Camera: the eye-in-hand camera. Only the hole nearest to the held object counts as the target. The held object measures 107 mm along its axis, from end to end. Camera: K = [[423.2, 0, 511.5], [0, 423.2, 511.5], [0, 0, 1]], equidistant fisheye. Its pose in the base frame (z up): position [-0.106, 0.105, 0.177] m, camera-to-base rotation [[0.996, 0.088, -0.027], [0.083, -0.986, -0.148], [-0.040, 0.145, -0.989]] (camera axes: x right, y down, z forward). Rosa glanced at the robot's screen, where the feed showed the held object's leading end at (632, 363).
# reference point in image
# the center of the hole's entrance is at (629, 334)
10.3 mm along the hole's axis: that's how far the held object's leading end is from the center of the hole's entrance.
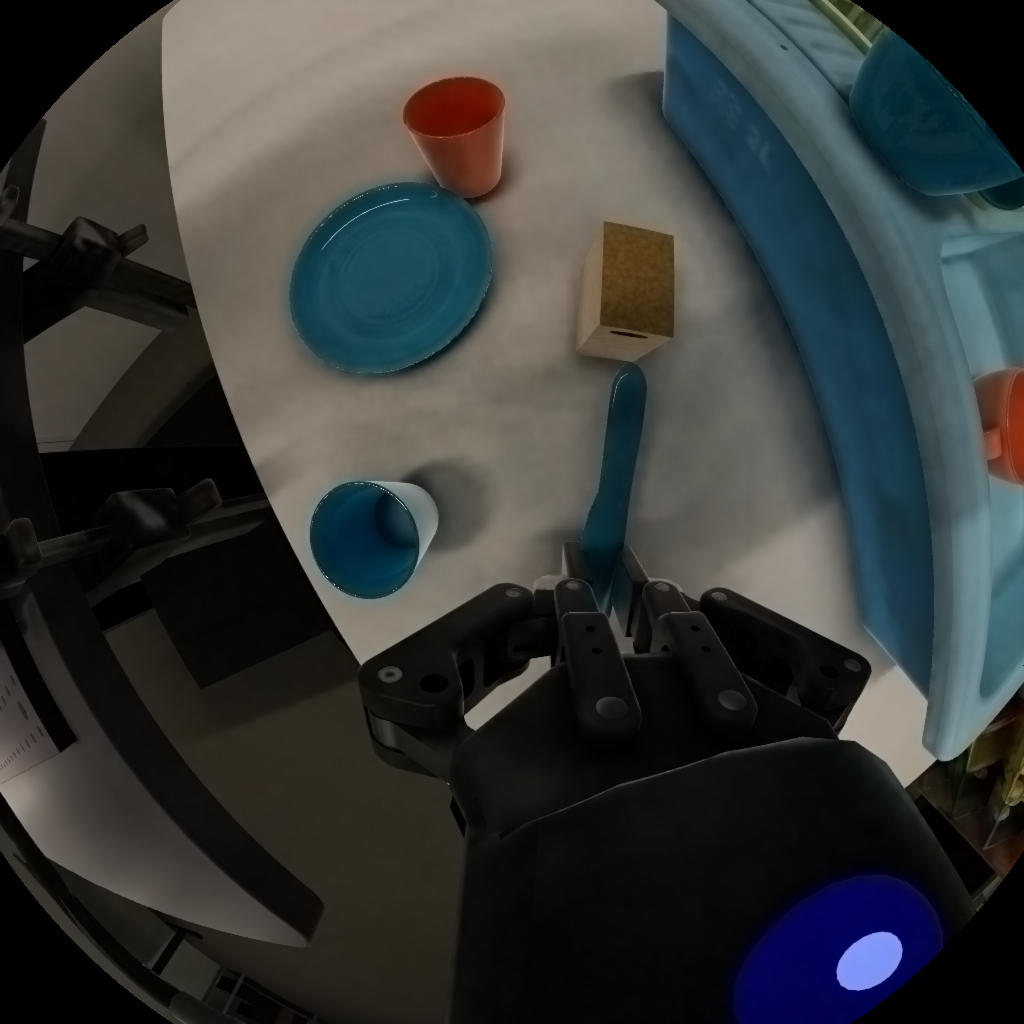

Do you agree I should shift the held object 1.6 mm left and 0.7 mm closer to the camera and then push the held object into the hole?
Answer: No. Swing the held object's rear end 3 degrees right and 11 degrees closer to the camera, pivoting on its leading end. Then make that move, and slide it straight in.
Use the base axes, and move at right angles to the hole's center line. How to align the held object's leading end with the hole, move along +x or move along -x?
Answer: -x
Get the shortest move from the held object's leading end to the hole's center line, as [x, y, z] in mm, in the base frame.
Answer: [-1.7, 0.0, 0.3]
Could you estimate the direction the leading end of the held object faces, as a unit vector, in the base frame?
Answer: [0.00, 0.98, 0.19]
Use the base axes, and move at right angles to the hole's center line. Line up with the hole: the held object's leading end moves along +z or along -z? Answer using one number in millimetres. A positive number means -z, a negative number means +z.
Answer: -0.3
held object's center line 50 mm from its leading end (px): (614, 500)
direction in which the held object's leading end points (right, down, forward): [0.08, -0.94, -0.33]
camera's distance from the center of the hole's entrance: 15.3 cm
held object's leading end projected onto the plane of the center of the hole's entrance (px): (633, 335)
